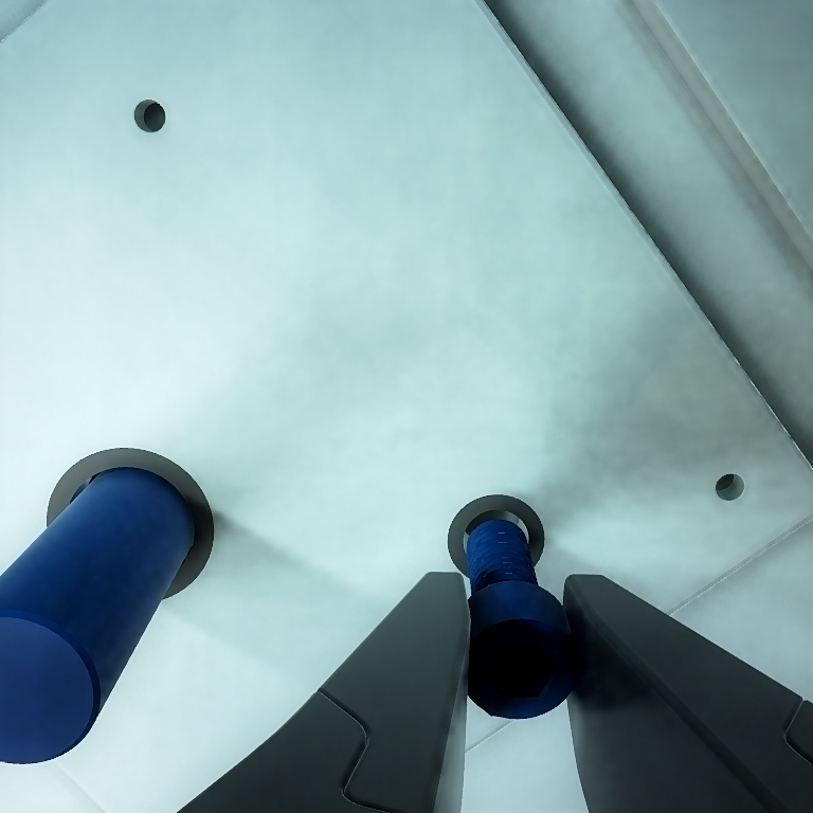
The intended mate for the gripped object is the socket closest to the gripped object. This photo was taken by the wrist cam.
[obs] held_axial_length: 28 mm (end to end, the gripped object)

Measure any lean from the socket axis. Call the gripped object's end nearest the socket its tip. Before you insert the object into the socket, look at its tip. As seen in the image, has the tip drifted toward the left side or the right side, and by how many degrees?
The right side, 1.7 degrees
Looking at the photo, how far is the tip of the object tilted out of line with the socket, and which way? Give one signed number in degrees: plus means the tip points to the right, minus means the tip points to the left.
1.7°
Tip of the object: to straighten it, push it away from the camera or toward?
Away
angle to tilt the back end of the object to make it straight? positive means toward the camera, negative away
+4.3°
